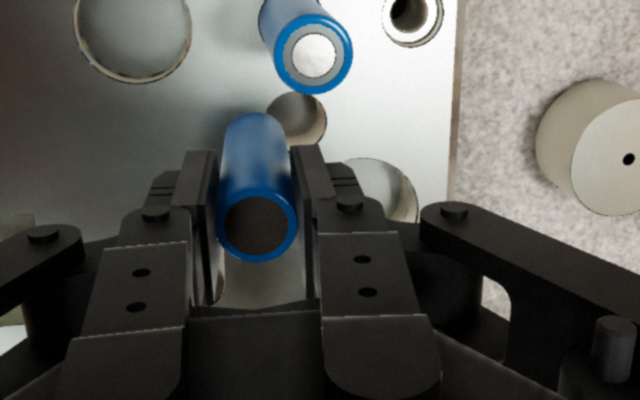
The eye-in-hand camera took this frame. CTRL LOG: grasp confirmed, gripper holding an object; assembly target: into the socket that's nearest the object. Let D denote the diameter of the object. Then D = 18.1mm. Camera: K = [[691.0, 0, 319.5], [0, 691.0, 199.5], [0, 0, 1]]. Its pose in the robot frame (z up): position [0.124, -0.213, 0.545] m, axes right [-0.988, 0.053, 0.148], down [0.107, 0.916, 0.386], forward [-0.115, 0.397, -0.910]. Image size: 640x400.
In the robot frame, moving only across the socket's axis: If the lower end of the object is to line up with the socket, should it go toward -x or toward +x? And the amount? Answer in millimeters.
-x, 12.7 mm
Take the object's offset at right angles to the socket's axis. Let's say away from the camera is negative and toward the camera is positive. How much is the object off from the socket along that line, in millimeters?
-1.1 mm
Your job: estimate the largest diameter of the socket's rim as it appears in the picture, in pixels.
61 px
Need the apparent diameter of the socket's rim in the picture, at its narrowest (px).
58 px
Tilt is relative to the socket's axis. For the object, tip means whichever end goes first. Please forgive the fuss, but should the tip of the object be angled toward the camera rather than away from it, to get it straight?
Yes
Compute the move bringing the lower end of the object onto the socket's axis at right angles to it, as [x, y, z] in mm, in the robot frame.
[-12.7, -3.7, 0.0]
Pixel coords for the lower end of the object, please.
(255,140)
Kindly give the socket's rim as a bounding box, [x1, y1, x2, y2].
[265, 93, 325, 151]
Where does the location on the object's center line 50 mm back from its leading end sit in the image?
(255,202)
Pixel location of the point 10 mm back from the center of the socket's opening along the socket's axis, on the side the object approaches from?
(299,132)
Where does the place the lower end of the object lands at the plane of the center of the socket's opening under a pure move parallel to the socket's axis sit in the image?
(254,138)
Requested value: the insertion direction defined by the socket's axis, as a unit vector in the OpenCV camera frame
[-0.15, -0.39, 0.91]
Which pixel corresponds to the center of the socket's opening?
(295,122)
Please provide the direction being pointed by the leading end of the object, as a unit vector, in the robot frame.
[-0.06, 0.02, -1.00]
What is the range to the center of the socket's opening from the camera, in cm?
21.0 cm
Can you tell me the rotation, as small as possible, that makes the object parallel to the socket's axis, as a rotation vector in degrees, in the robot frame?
[-1, -3, 0]
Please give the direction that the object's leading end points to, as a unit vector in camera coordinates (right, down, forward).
[-0.09, -0.37, 0.92]
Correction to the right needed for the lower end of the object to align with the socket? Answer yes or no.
Yes
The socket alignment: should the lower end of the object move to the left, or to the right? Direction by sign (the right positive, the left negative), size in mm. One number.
13.1
